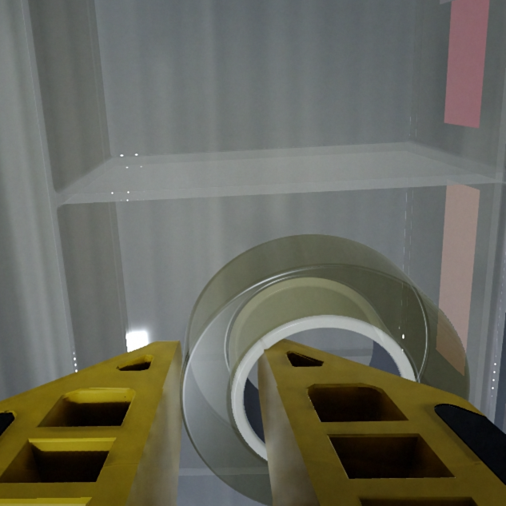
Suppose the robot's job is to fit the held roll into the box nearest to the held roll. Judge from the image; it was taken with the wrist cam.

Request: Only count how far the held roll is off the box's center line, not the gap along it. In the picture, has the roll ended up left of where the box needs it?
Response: No
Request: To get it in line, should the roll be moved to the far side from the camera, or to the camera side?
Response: To the camera side, 2.8 mm.
